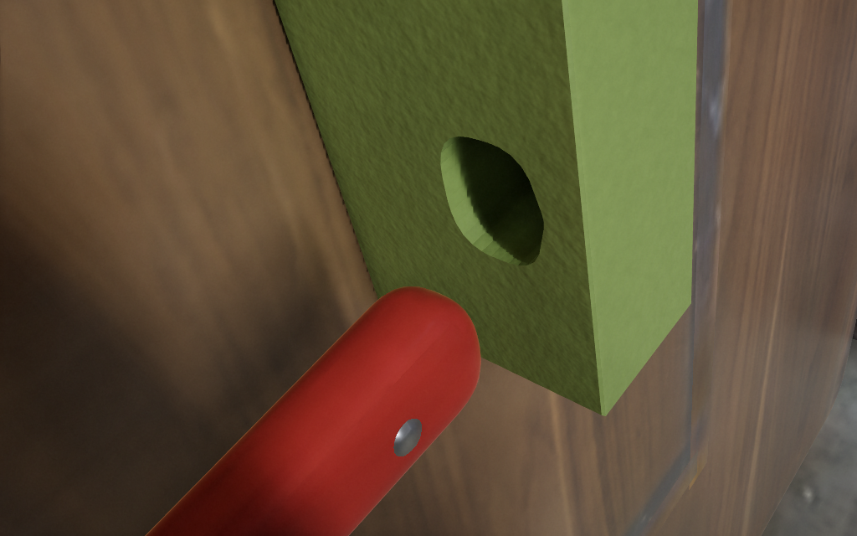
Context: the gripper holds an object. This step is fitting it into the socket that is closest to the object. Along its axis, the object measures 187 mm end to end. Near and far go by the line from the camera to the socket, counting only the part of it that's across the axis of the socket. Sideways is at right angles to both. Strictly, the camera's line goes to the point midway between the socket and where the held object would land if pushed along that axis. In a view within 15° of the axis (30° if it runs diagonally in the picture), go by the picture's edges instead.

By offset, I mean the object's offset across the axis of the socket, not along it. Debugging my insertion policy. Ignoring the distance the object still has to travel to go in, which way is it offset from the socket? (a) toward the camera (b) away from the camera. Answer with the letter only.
a
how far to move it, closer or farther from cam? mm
farther, 1.9 mm
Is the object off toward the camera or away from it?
toward
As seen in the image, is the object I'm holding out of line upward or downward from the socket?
downward
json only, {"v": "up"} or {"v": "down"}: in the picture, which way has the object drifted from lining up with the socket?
{"v": "down"}
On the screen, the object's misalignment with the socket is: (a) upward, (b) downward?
(b) downward
